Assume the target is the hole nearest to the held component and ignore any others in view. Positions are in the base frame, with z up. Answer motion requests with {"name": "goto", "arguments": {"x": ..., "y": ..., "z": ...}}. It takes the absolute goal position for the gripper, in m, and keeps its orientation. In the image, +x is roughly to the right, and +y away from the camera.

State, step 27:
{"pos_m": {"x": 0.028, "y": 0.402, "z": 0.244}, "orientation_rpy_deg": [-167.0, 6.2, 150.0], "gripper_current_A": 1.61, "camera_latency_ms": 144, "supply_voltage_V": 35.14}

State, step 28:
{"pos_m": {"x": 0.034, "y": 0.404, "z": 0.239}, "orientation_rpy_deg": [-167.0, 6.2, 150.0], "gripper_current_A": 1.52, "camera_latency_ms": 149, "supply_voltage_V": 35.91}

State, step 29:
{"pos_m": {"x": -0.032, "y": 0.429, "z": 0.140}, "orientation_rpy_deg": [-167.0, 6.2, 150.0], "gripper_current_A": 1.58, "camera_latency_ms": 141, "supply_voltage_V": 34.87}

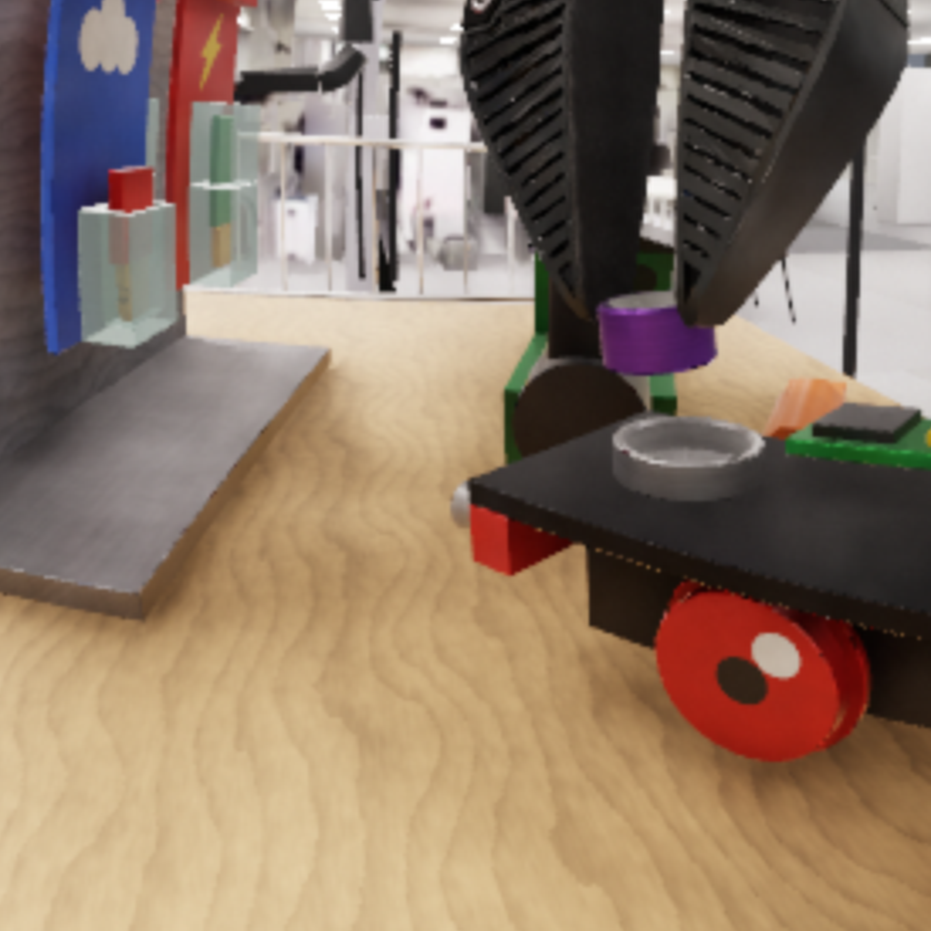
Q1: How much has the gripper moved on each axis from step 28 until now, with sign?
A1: {"x": -0.066, "y": 0.025, "z": -0.099}
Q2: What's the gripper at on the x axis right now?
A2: -0.032
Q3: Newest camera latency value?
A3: 141 ms
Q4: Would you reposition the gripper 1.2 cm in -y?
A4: {"name": "goto", "arguments": {"x": -0.032, "y": 0.417, "z": 0.140}}
